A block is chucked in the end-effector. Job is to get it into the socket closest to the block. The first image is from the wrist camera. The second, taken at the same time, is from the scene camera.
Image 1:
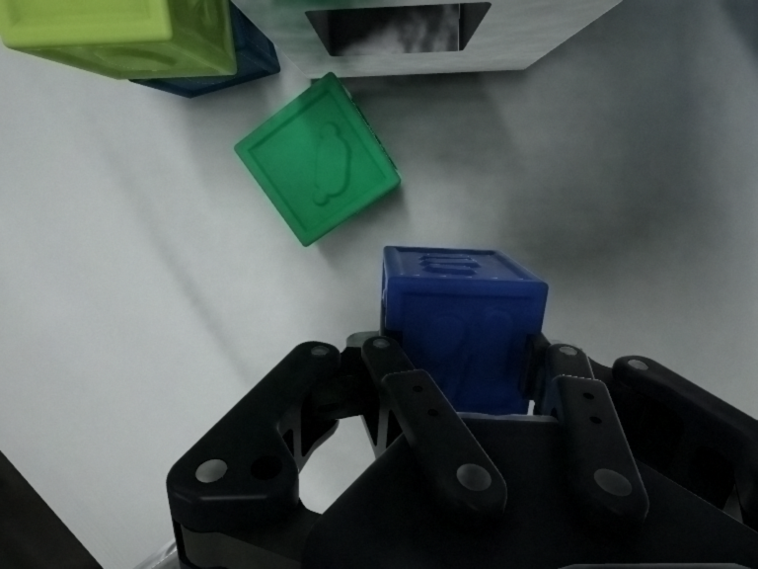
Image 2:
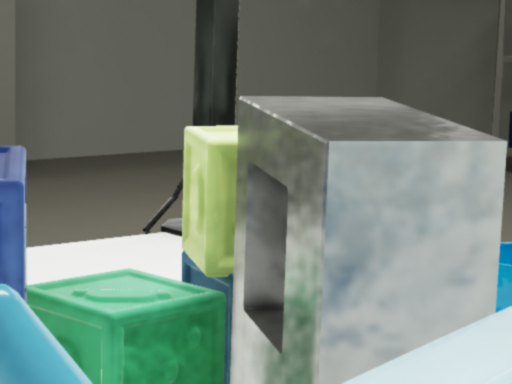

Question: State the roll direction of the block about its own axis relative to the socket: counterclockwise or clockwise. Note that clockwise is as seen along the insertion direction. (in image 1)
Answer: clockwise

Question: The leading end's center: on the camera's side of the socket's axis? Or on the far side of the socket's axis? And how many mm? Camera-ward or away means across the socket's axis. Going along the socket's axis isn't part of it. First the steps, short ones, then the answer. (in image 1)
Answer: Image 1: leading end at [454, 261], socket at [396, 34]
Image 2: leading end at [25, 247], socket at [264, 252]
Let g be the gap along the axis, d the offset away from image 1's camera, and s the offset to the right in image 1
s ≈ 21.1 mm
In image 1 it looks 76.1 mm out along the axis: 0.97 g + 0.25 d - 0.02 s = 76.1
In image 2 it looks -3.2 mm across the axis (down is positive): 0.99 d + 0.15 s = -3.2
Solving: g = 80.5 mm, d = -6.4 mm
Answer: 6.4 mm to the camera's side

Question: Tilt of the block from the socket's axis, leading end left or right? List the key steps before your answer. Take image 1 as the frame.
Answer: Leading end at [454, 261]
50 mm back along its center line: [442, 376]
If it were straight, that would be at [452, 376]
The difference has a component of 9.6 px left
At about 2.4 px/mm, that's 9.6 / 2.4 = 4.0 mm
Its rear end leans asin(4.0 / 50) = 5° that way, so its leading end points right
Answer: right
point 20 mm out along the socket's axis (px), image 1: [398, 96]
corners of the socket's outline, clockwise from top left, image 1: [303, 10], [494, 1], [462, 50], [330, 56]
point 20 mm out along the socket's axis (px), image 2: [205, 254]
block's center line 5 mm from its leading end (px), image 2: [9, 247]
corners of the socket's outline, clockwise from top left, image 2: [248, 159], [288, 187], [281, 355], [243, 309]
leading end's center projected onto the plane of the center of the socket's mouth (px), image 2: [280, 242]
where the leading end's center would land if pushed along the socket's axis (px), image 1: [459, 24]

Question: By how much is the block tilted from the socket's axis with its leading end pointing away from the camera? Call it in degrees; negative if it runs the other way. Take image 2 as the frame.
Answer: -5

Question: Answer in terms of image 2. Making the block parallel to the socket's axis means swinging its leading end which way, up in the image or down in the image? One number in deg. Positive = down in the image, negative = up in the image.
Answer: -1

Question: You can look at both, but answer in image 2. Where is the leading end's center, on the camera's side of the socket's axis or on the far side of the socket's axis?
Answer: camera's side

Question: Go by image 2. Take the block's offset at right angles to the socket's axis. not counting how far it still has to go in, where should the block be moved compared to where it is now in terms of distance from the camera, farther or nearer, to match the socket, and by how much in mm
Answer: farther, 21.9 mm
